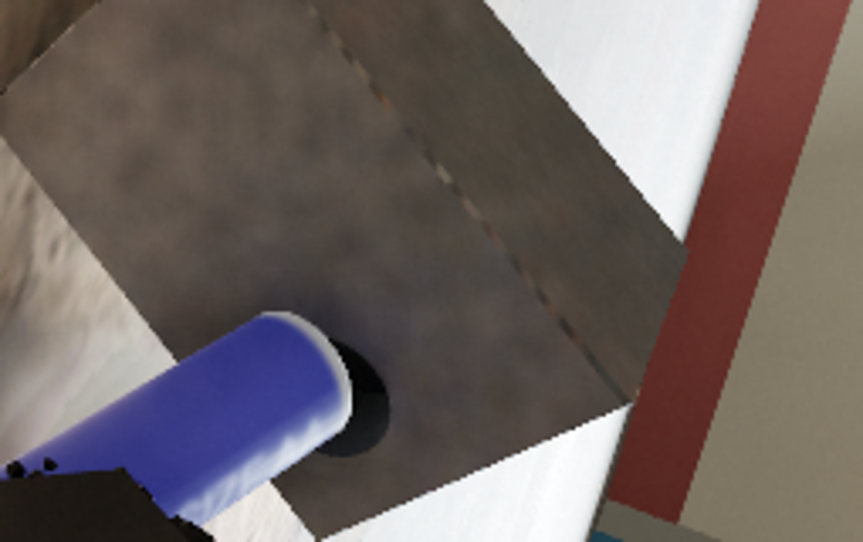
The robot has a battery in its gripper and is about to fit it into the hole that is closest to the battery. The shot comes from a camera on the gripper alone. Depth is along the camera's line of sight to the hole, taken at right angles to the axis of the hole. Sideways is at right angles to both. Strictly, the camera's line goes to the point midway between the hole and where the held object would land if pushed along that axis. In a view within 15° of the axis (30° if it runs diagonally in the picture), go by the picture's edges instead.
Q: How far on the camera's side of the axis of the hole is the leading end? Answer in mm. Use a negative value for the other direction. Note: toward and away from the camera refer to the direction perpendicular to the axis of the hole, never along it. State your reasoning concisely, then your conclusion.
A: Leading end at [309, 365], hole at [323, 396]
Gap along the axis ≈ 2.4 mm
Pushed straight in, it lands at [317, 355]
Its miss has a component of 29.1 px towards the camera
Scale that way ≈ 7.01 px/mm
Offset = 29.1 / 7.01 = 4.2 mm
Answer: 4.2
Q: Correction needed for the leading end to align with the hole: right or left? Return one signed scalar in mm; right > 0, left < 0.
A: 3.1
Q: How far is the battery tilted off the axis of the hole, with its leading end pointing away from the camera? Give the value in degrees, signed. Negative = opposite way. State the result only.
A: -12
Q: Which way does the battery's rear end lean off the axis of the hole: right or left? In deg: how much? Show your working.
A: Leading end at [309, 365]
20 mm back along its center line: [179, 448]
If it were straight, that would be at [232, 464]
The difference has a component of 53.0 px left
At about 10.25 px/mm, that's 53.0 / 10.25 = 5.2 mm
Its rear end leans asin(5.2 / 20) = 15° that way, so its leading end points right
Answer: Left, 15°
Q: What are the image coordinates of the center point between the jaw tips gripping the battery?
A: [53, 537]
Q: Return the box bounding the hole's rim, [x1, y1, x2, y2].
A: [258, 334, 390, 457]
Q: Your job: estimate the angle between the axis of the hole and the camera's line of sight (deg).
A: 39°
